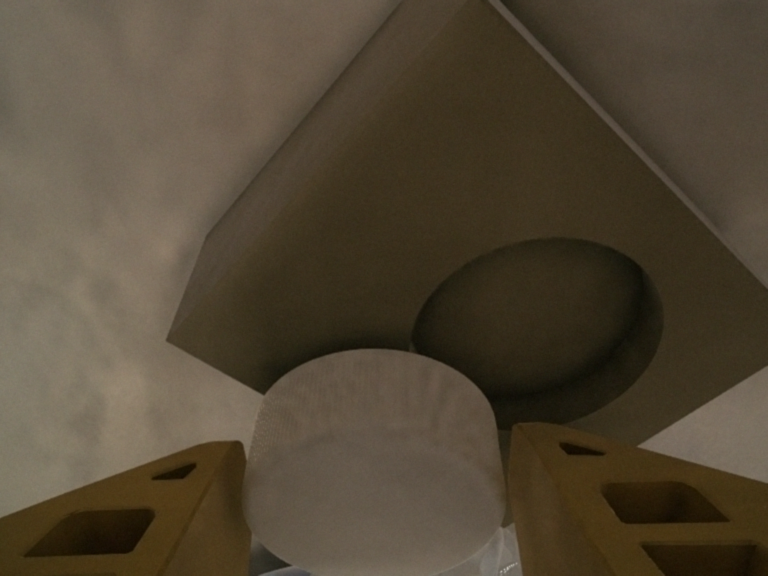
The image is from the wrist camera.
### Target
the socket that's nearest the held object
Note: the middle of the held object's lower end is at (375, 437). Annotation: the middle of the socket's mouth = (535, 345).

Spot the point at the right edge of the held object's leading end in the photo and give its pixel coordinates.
(495, 423)
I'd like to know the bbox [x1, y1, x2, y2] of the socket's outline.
[409, 238, 662, 430]
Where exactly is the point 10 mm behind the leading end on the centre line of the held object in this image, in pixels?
(374, 494)
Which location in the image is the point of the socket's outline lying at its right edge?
(663, 325)
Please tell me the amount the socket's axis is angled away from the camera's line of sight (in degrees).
43.2
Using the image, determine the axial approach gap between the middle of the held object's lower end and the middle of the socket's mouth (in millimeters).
5.8
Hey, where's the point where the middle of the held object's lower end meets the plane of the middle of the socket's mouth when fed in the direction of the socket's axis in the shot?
(374, 408)
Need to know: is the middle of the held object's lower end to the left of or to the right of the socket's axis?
left
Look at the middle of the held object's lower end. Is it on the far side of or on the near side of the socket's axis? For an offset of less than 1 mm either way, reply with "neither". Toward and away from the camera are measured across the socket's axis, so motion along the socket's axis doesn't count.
far side
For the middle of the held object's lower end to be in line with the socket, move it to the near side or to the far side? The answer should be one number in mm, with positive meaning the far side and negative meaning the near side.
-8.2
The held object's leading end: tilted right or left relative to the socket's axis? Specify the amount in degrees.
1.9° right
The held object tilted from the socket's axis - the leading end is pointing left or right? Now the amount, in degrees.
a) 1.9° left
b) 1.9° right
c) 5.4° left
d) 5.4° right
b
